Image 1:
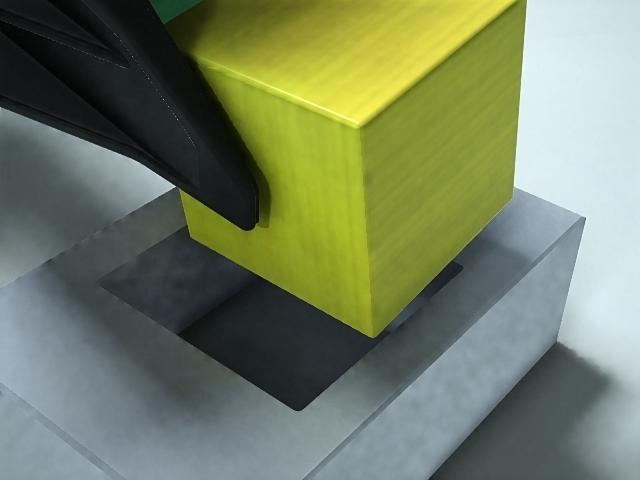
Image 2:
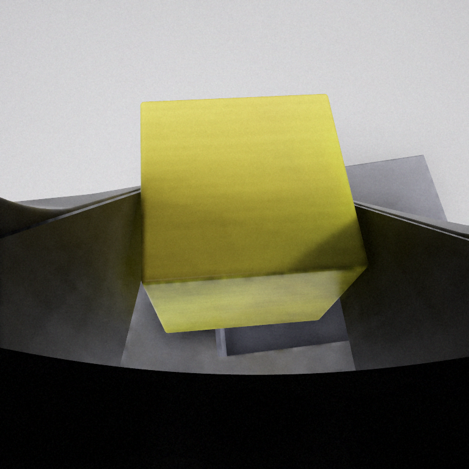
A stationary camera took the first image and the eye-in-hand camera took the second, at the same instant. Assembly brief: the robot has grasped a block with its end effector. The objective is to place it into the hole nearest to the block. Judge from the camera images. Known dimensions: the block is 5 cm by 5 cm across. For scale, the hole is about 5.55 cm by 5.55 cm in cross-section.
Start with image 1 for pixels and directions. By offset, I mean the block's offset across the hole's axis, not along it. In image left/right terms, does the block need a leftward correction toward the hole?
Yes

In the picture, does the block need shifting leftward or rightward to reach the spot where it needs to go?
It needs shifting leftward.

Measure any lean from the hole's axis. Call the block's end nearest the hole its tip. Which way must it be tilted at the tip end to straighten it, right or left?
left

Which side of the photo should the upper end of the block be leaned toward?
The right.

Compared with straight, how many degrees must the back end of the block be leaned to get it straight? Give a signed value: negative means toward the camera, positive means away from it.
+6°

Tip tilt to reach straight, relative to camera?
6° toward the camera.

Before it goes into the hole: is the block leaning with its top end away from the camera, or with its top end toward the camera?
toward

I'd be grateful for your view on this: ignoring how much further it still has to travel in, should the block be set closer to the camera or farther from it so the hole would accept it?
closer
